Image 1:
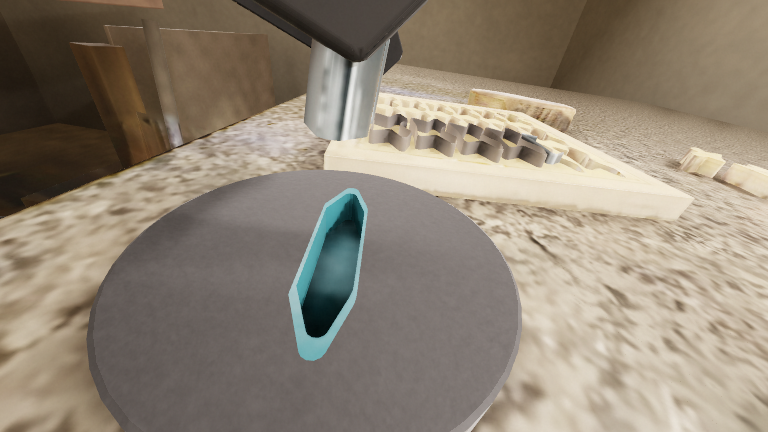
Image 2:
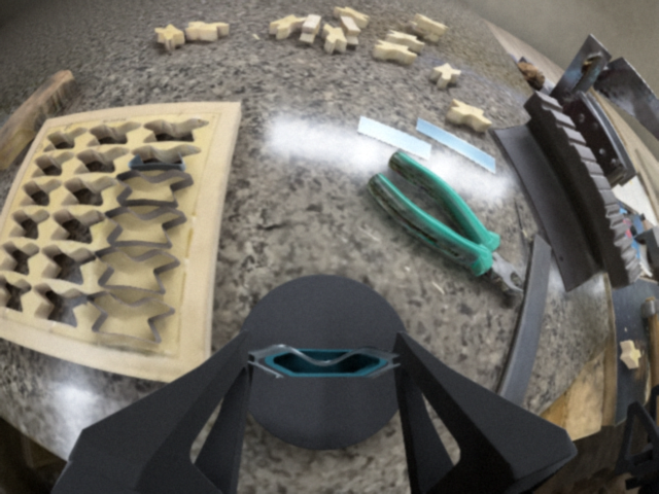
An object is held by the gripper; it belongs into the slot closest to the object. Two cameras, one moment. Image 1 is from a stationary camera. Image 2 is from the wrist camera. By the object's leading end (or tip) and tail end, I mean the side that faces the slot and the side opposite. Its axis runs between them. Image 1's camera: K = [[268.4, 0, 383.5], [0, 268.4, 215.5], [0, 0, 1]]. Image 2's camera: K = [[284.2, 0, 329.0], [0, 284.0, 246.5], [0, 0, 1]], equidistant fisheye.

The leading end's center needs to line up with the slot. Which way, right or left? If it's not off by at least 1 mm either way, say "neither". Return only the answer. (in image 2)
right

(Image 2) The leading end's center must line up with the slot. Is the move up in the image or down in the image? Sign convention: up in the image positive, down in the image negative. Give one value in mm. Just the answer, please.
-0.1

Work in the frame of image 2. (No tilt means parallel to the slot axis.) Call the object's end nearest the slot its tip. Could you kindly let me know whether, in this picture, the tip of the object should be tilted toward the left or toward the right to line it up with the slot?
The tip should be tilted toward the left.

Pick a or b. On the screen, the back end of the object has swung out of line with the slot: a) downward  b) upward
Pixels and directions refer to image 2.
b
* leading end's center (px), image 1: (347, 122)
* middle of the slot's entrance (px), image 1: (337, 242)
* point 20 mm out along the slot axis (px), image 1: (339, 181)
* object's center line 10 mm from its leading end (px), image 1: (353, 80)
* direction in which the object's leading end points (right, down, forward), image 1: [-0.22, 0.89, 0.39]
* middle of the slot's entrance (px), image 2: (328, 363)
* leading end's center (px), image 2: (323, 365)
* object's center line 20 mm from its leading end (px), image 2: (323, 362)
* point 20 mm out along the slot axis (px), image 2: (335, 364)
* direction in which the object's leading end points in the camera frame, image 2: [-0.03, 0.45, 0.89]
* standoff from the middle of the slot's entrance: 32.9 mm
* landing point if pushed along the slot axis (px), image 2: (313, 363)
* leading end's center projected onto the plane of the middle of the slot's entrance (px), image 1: (341, 225)
